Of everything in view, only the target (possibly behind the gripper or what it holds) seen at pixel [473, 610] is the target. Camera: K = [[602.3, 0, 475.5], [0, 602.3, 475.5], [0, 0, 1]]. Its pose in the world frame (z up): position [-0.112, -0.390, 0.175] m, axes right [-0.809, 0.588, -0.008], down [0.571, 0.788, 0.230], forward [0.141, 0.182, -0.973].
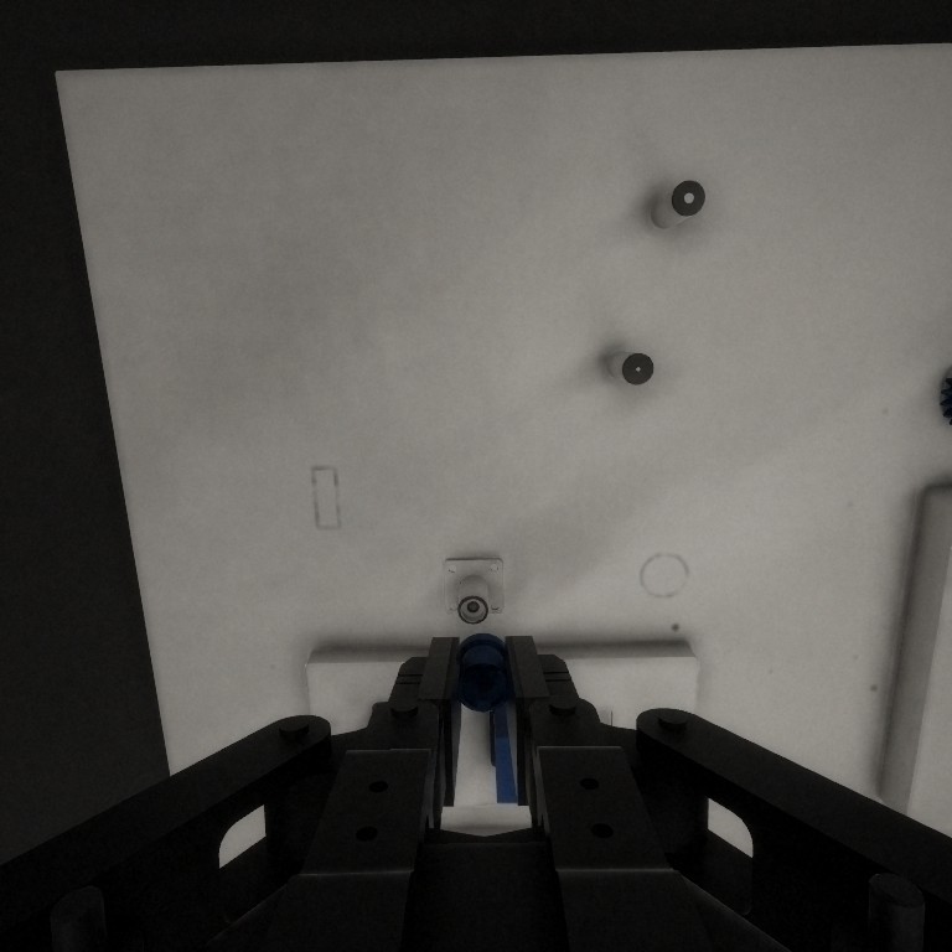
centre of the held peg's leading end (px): (482, 656)
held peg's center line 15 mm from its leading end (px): (483, 688)
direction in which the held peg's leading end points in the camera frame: [0.00, -0.22, 0.98]
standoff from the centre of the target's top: 7.2 mm
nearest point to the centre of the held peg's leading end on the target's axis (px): (472, 623)
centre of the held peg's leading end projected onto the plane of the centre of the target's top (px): (482, 643)
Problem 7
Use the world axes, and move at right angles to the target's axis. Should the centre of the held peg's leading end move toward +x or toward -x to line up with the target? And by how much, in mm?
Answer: 3.6 mm -x
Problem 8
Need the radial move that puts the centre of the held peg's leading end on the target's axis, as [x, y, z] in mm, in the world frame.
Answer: [-3.6, -9.4, 0.0]
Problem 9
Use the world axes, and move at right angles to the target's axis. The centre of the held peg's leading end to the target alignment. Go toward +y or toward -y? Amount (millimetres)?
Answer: 9.4 mm -y
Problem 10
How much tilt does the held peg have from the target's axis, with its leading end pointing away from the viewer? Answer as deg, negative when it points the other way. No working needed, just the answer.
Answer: 1
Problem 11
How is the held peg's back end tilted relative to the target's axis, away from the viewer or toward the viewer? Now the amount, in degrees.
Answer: 1° toward
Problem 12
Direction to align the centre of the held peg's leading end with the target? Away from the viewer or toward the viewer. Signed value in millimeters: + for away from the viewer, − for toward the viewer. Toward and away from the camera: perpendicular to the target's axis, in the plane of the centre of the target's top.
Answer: -9.7
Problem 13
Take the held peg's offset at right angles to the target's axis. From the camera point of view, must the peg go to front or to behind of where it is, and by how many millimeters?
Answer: To front, 9.7 mm
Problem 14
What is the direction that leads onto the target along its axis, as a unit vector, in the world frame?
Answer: [0.00, 0.00, -1.00]
